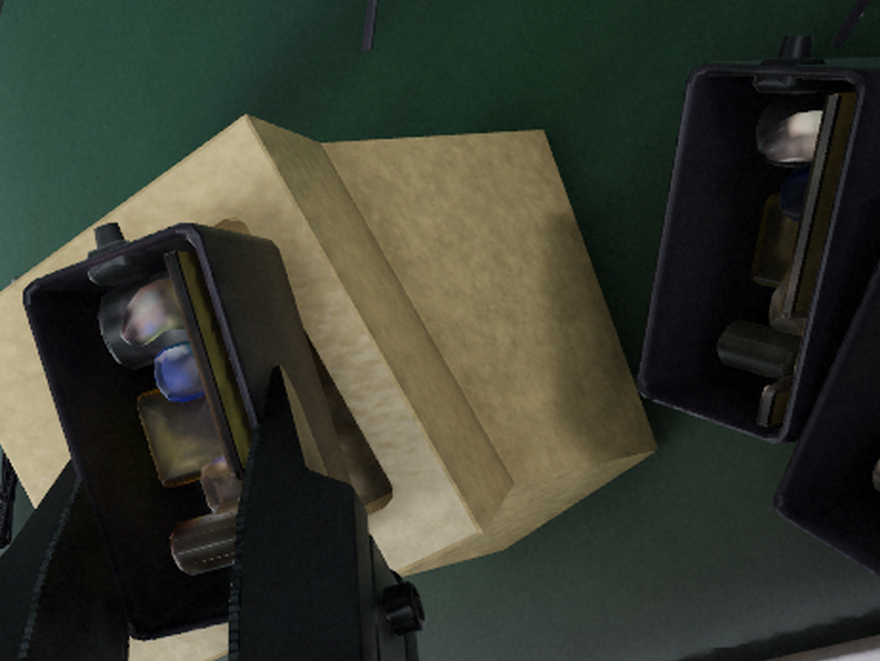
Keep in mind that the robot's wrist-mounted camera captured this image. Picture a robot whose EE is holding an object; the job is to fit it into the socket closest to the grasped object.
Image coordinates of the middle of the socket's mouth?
(243, 397)

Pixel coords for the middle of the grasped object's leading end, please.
(246, 410)

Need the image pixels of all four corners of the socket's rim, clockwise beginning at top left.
(100, 303), (237, 209), (400, 499), (249, 575)

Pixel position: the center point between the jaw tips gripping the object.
(196, 402)

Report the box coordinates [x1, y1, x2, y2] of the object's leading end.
[128, 234, 371, 576]

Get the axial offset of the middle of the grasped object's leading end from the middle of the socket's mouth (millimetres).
1.3

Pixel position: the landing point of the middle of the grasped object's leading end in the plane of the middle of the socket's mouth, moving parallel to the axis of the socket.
(249, 409)

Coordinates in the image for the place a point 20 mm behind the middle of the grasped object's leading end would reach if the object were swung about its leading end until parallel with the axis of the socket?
(200, 427)

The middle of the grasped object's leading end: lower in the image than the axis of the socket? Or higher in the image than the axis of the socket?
Lower

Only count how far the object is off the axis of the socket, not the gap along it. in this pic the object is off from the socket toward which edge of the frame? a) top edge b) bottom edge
b

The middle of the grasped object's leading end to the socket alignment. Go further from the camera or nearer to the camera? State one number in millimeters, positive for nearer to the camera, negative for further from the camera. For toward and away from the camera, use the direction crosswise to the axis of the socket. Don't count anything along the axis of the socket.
-0.3

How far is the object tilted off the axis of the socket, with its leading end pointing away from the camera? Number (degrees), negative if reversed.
4

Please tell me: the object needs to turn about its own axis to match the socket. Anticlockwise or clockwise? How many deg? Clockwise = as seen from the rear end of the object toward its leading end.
12° anticlockwise

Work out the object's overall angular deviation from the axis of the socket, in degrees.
4
